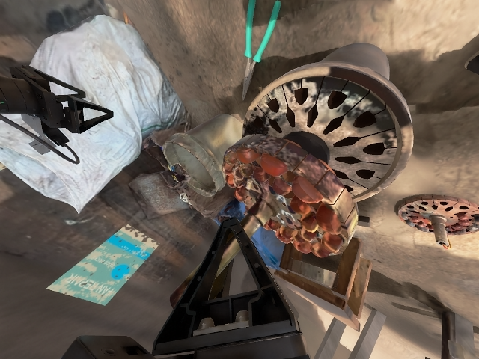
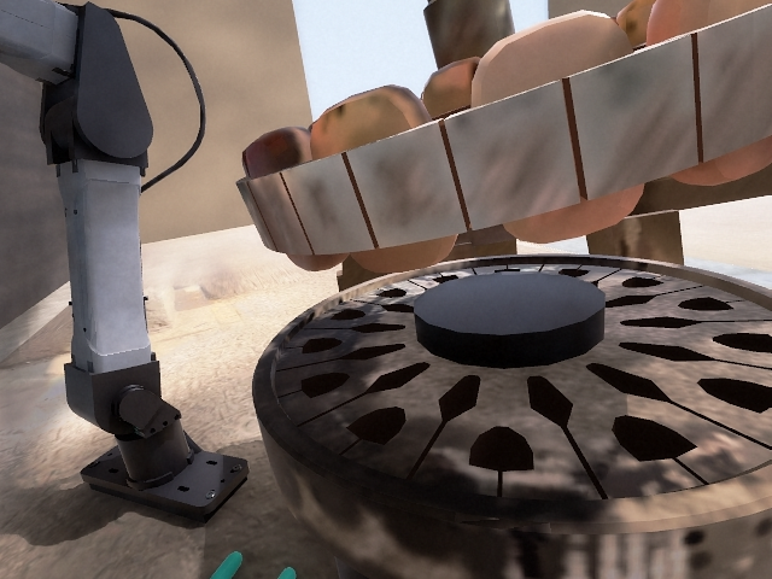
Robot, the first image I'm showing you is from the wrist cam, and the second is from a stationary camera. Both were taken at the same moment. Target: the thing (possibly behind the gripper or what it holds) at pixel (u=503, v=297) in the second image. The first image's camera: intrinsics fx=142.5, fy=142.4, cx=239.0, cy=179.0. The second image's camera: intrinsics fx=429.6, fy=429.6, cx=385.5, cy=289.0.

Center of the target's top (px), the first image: [297, 159]
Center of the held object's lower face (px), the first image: [282, 188]
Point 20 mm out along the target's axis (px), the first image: [291, 170]
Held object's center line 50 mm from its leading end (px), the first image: [250, 223]
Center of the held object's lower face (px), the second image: [502, 174]
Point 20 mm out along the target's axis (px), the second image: [499, 236]
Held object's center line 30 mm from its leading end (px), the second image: [476, 58]
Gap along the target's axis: 39 mm
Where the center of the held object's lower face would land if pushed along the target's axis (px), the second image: [509, 308]
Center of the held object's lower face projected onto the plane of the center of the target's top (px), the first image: [295, 166]

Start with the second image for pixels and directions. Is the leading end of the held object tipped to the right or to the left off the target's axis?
Right

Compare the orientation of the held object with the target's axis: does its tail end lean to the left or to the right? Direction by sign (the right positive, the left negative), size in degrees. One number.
-9

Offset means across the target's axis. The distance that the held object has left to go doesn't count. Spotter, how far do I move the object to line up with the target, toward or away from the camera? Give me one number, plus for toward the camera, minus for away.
-11 mm

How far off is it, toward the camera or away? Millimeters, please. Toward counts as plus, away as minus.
+11 mm

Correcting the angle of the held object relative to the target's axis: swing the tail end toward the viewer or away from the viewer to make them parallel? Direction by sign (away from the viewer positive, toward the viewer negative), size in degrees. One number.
7

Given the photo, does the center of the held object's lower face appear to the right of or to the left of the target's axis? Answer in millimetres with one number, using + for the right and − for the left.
2
